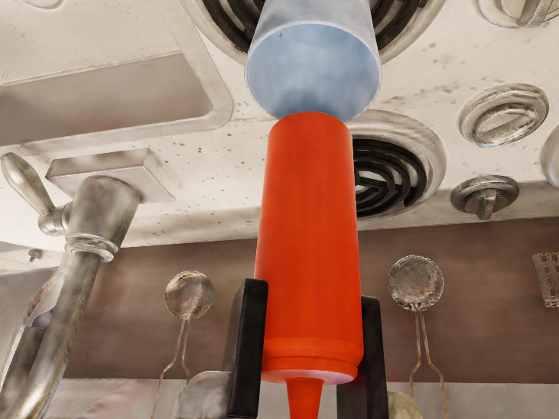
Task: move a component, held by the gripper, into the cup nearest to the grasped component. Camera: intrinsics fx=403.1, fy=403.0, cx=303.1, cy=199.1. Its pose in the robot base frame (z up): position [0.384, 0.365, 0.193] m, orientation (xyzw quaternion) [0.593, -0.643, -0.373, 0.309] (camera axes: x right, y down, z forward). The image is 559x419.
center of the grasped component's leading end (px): (310, 139)
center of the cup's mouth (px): (312, 82)
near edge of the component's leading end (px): (311, 109)
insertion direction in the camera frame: [0.04, -0.85, 0.53]
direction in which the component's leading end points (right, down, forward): [0.03, -0.84, 0.54]
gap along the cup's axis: 5 mm
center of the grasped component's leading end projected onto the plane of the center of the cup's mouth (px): (310, 129)
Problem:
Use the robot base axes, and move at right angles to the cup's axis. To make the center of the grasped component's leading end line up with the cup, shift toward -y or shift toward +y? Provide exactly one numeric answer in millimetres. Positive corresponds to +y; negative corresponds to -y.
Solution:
-3
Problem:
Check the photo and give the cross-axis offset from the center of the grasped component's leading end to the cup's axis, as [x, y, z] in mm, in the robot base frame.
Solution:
[24.6, -2.9, 0.0]
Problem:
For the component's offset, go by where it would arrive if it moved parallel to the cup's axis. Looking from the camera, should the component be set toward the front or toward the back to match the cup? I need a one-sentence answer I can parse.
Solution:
It should be set toward the front.
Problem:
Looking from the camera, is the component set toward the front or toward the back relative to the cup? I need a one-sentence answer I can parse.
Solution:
It is set toward the back.
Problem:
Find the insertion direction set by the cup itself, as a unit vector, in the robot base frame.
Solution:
[0.00, 0.00, -1.00]
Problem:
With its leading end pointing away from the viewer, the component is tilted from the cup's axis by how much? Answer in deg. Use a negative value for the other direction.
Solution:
+1
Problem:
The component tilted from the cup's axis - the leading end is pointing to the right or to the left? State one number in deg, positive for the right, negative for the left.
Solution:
-1
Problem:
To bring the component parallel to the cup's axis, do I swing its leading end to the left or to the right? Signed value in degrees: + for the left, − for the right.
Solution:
-1
